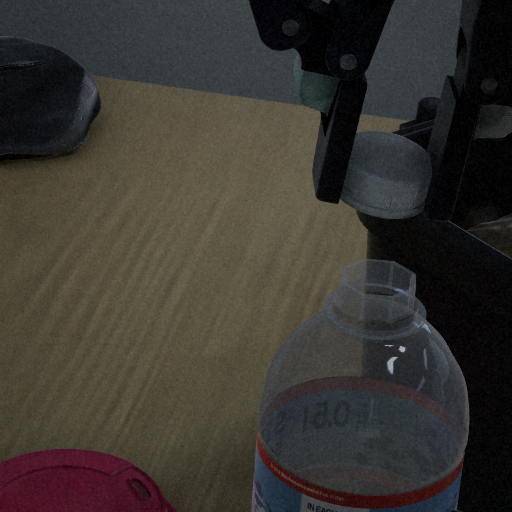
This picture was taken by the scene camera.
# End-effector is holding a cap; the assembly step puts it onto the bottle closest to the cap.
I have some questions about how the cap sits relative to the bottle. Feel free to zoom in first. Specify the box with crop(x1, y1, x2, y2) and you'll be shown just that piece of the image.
crop(290, 120, 490, 320)
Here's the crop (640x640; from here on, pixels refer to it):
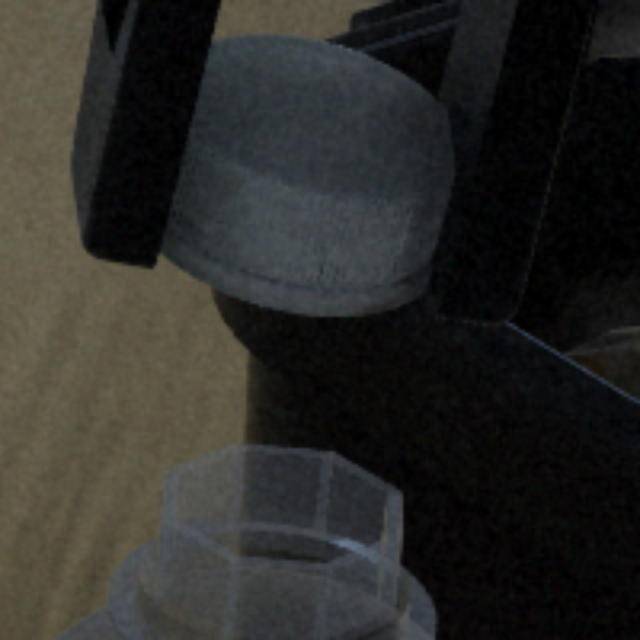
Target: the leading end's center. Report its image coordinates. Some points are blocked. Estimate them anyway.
[283, 226]
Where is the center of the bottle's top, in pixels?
[282, 506]
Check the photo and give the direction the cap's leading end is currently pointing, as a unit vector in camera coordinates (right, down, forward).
[-0.20, 0.81, 0.55]
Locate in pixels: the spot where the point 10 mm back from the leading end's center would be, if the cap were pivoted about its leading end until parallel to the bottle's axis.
[294, 128]
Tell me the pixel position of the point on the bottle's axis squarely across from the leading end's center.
[310, 254]
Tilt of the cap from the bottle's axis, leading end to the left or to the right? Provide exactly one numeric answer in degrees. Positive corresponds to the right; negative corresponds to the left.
-8
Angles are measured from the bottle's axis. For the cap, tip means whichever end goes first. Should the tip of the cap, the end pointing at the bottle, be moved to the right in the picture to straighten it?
Yes
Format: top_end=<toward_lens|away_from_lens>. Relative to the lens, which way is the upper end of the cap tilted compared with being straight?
top_end=toward_lens
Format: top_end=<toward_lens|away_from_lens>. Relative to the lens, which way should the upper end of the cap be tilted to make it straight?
top_end=away_from_lens
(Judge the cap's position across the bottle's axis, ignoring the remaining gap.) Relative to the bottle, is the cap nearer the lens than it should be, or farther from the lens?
Farther
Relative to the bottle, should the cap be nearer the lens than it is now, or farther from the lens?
Nearer
